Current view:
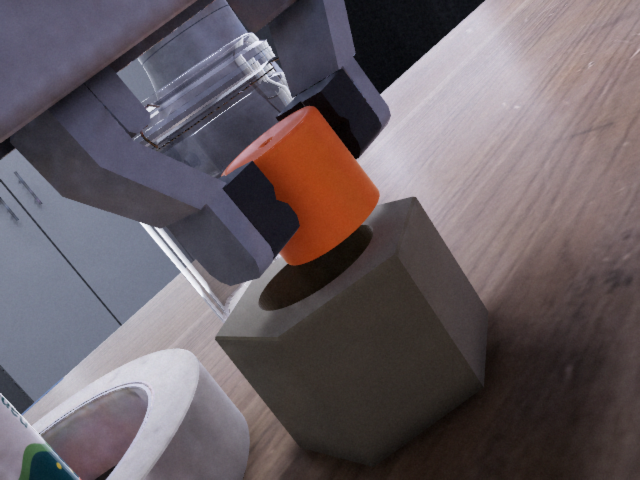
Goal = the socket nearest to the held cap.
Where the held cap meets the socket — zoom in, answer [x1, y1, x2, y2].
[230, 70, 570, 410]
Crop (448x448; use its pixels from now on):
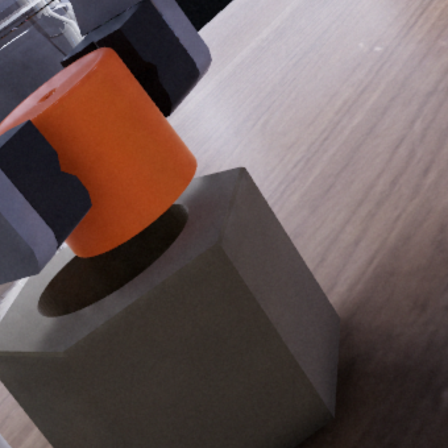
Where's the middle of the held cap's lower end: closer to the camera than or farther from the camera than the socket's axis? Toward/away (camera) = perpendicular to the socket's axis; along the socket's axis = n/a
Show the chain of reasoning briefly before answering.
Lower end at [134, 205], socket at [111, 258]
Gap along the axis ≈ 6.8 mm
Pushed straight in, it lands at [155, 236]
Its miss has a component of 6.9 px closer to the camera
Scale that way ≈ 1.69 px/mm
Offset = 6.9 / 1.69 = 4.1 mm
Answer: closer
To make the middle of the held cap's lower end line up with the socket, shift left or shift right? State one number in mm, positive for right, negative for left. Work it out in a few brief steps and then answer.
Lower end at [134, 205], socket at [111, 258]
Gap along the axis ≈ 6.8 mm
Pushed straight in, it lands at [155, 236]
Its miss has a component of 48.5 px right
Scale that way ≈ 5.65 px/mm
Offset = 48.5 / 5.65 = 8.6 mm
Answer: -8.6
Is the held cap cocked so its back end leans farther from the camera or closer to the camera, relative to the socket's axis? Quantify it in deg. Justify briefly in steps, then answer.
Lower end at [134, 205]
20 mm back along its center line: [62, 115]
If it were straight, that would be at [69, 109]
The difference has a component of 0.6 px closer to the camera
At about 0.82 px/mm, that's 0.6 / 0.82 = 0.7 mm
Its back end leans asin(0.7 / 20) = 2° that way, so its lower end points farther from the camera
Answer: closer, 2°
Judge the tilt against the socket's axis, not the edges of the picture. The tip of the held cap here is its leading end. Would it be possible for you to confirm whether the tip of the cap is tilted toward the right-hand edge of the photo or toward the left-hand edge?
It is tilted toward the right-hand edge.
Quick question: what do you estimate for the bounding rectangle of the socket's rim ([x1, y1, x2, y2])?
[37, 203, 188, 317]
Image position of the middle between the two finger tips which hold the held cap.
[116, 175]
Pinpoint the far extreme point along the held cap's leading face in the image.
[120, 189]
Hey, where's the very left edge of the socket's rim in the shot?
[37, 309]
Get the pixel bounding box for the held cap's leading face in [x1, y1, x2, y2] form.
[73, 155, 197, 257]
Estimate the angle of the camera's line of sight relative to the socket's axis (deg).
73°
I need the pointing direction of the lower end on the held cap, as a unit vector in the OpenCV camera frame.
[0.60, 0.74, 0.30]
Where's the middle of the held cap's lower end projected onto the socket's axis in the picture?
[90, 228]
